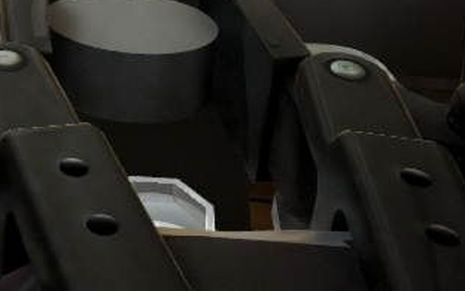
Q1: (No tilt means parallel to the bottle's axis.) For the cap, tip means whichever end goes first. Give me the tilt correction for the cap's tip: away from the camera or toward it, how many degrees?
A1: Away from the camera, 15°
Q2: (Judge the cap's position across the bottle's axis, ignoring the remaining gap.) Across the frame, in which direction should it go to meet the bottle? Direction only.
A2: right
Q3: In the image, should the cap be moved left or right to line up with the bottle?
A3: Right
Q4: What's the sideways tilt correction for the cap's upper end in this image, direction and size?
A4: Left, 6°
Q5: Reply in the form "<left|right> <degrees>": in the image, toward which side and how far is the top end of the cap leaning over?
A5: right 6
